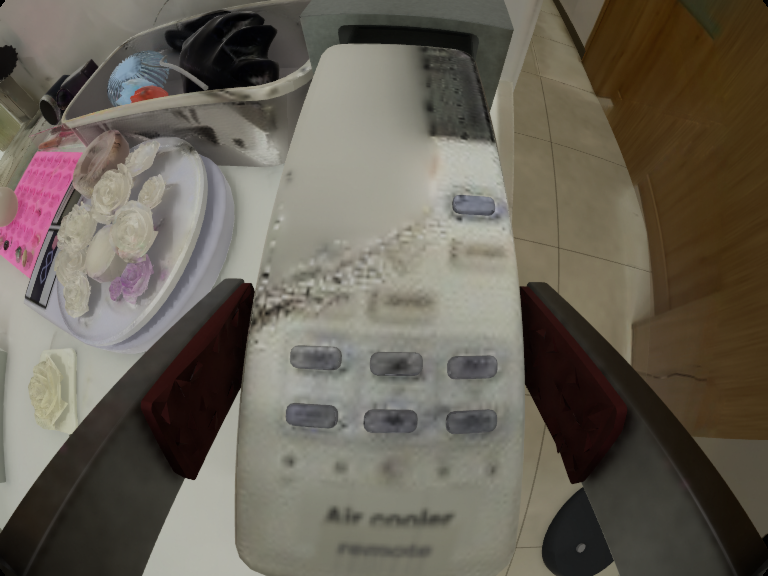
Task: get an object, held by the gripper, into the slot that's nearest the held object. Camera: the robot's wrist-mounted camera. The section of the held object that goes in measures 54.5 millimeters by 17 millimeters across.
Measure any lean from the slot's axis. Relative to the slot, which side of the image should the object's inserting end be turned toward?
Right
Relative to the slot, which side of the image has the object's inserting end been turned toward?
Left
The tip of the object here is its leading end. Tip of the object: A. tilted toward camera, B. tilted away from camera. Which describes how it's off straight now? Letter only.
B
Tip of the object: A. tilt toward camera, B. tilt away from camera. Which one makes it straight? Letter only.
A
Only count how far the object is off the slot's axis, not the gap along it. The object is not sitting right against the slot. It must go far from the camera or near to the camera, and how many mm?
Far from the camera, by 1 mm.
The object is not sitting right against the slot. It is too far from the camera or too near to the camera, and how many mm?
Too near to the camera, by 1 mm.
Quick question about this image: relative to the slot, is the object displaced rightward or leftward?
It's displaced leftward.
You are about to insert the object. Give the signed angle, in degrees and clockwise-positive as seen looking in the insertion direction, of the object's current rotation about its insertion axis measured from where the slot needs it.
+2°
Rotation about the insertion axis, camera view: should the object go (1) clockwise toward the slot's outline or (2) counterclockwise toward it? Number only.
2
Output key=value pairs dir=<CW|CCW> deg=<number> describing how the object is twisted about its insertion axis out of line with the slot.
dir=CW deg=2
